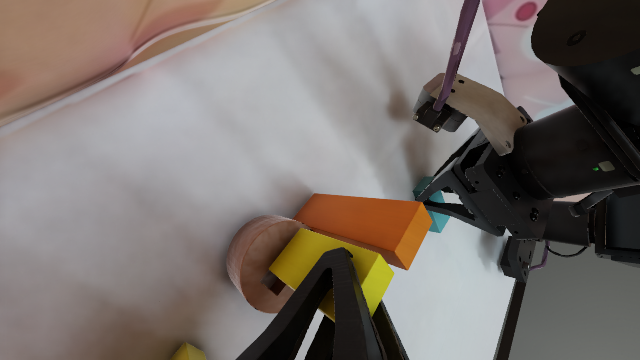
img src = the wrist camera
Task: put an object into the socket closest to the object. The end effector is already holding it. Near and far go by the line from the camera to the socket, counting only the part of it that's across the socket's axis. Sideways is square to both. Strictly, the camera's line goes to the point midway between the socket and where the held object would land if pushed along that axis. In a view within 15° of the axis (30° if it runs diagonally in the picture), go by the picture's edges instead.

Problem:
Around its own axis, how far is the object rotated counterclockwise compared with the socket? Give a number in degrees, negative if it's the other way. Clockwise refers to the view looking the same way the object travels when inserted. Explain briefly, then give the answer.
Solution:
Across its leading end, its midline runs from (276, 275) to (307, 234)
Matched to the socket, that would run from (275, 275) to (308, 235)
So it's rolled about 1° counterclockwise
Final answer: 1

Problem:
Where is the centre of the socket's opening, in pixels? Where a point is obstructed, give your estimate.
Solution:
(286, 266)

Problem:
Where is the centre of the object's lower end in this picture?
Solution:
(292, 254)

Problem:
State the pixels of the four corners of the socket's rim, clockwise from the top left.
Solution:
(295, 237), (309, 253), (277, 296), (259, 281)

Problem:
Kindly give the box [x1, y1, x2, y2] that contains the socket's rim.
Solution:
[259, 237, 309, 296]

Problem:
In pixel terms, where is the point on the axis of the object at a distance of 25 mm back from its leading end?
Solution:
(317, 267)

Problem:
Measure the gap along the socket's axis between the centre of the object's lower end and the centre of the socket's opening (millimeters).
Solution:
0.9

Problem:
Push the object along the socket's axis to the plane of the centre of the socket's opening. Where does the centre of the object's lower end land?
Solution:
(292, 253)

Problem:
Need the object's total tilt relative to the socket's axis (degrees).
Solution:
1
